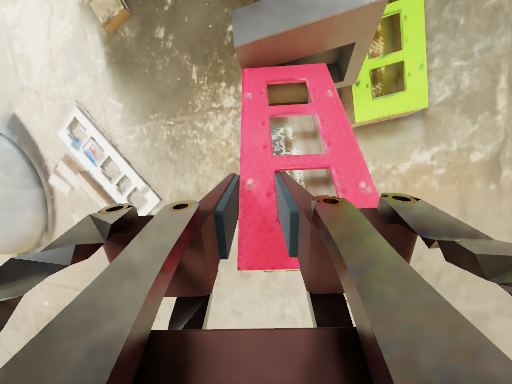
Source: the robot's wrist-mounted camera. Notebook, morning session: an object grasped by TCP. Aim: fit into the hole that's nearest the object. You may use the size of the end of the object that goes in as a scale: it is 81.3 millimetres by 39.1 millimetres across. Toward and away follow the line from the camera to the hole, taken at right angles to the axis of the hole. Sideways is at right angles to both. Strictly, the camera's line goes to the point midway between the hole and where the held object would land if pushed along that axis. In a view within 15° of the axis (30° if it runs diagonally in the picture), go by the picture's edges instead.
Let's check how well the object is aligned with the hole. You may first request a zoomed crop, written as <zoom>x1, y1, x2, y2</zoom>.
<zoom>170, 0, 400, 230</zoom>
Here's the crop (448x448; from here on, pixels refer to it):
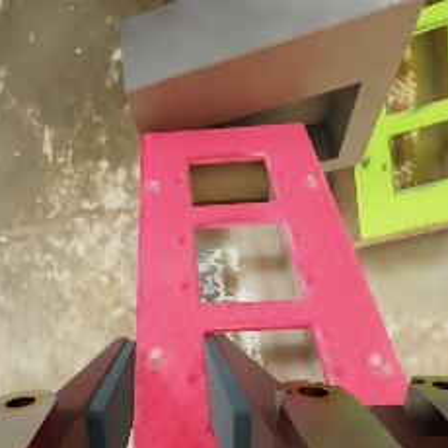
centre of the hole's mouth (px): (267, 146)
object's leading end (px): (218, 168)
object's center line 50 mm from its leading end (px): (227, 229)
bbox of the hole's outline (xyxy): [186, 81, 362, 193]
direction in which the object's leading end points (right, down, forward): [-0.02, -0.89, 0.46]
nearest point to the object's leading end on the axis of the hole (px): (269, 155)
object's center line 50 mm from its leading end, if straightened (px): (230, 244)
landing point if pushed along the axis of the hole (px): (216, 158)
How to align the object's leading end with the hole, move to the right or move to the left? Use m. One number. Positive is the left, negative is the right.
-0.0273
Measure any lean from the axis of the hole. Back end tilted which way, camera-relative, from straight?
Toward the camera.
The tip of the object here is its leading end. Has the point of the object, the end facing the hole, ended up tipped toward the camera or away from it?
Away from it
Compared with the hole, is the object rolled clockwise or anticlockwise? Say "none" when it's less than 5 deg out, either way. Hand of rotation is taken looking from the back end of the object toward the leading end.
clockwise
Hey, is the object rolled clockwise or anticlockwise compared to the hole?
clockwise
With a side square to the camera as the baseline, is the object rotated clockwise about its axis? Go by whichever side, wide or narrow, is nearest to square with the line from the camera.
yes
